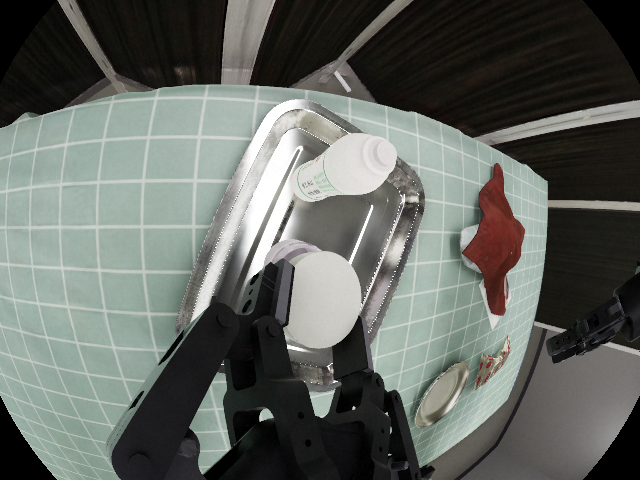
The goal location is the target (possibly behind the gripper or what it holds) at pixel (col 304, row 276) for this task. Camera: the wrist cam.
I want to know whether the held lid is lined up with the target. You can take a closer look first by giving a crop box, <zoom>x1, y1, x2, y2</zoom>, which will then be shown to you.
<zoom>230, 190, 420, 380</zoom>
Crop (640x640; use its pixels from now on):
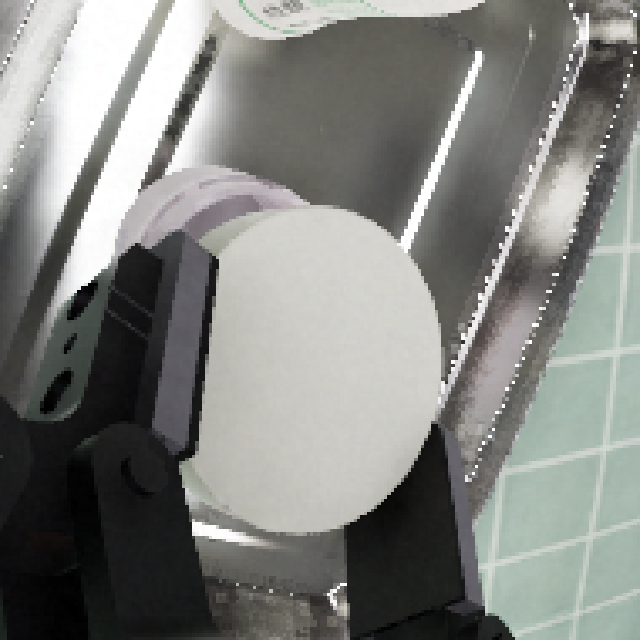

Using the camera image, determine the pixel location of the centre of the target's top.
(250, 291)

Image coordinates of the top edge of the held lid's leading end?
(266, 210)

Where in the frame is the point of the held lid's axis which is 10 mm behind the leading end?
(319, 372)

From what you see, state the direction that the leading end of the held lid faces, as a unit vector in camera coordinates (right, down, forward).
[-0.58, 0.11, 0.81]

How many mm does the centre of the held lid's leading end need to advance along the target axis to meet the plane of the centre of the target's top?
38.8 mm

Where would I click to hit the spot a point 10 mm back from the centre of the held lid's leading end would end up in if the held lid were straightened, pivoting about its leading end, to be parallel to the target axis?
(305, 385)

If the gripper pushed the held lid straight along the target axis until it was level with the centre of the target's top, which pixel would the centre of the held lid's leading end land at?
(219, 311)

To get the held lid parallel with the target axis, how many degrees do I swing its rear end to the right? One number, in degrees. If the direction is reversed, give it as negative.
-14.2

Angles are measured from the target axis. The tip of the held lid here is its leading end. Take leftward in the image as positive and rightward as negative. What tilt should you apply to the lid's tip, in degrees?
-14.2°

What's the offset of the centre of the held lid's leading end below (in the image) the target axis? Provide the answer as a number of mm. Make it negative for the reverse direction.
3.7

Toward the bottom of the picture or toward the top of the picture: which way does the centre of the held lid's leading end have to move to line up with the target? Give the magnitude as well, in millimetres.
Up, 3.7 mm

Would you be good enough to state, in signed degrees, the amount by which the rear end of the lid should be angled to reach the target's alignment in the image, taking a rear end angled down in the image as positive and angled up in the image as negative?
+10.3°

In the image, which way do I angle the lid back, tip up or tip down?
Tip up
